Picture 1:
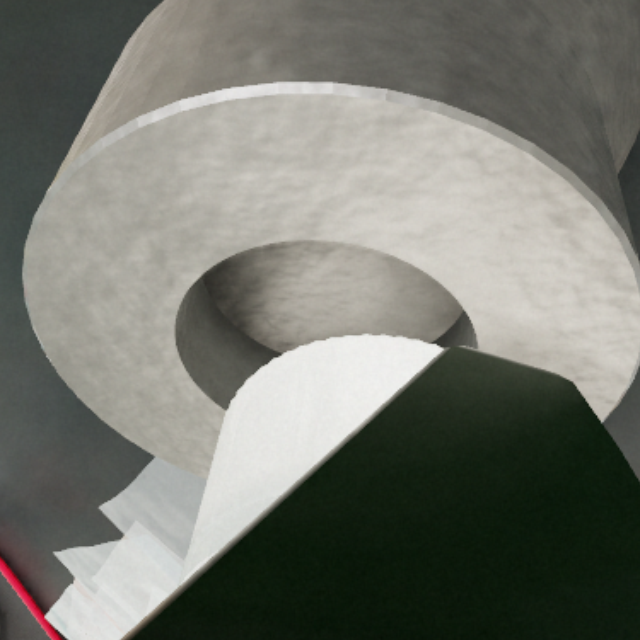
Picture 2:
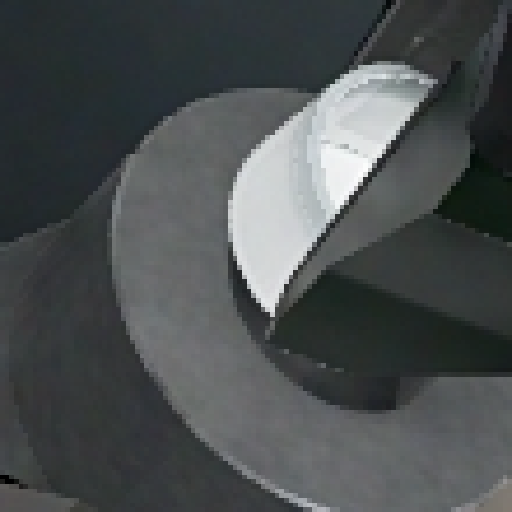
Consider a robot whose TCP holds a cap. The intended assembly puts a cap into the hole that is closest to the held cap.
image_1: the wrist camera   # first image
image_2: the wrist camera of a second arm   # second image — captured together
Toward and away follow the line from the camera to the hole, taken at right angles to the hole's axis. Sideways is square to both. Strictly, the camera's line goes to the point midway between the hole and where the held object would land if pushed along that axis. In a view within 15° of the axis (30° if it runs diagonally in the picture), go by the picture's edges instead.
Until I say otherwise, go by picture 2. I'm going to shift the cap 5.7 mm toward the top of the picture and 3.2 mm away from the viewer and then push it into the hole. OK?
Not yet. That move goes the wrong way. Swing the cap's back end 5° toward the top of the picture and 4° away from the viewer, pivoting on its leading end. Move the cap 5.7 mm toward the bottom of the picture and 3.2 mm away from the viewer. Then push it straight in.
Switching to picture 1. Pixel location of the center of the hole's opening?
(324, 356)
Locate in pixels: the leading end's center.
(375, 443)
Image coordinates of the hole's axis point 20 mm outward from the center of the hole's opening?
(303, 526)
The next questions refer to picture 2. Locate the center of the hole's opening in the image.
(340, 298)
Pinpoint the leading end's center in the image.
(331, 246)
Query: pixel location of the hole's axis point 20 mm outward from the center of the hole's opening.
(420, 222)
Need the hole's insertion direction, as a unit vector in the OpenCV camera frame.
[-0.62, 0.52, 0.59]
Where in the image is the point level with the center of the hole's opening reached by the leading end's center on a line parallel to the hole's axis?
(296, 279)
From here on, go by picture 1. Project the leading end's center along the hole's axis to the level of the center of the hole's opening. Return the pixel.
(379, 375)
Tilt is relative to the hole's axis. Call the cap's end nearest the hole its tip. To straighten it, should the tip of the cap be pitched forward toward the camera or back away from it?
The tip should be pitched forward toward the camera.
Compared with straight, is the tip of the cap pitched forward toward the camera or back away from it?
The tip is pitched back away from the camera.
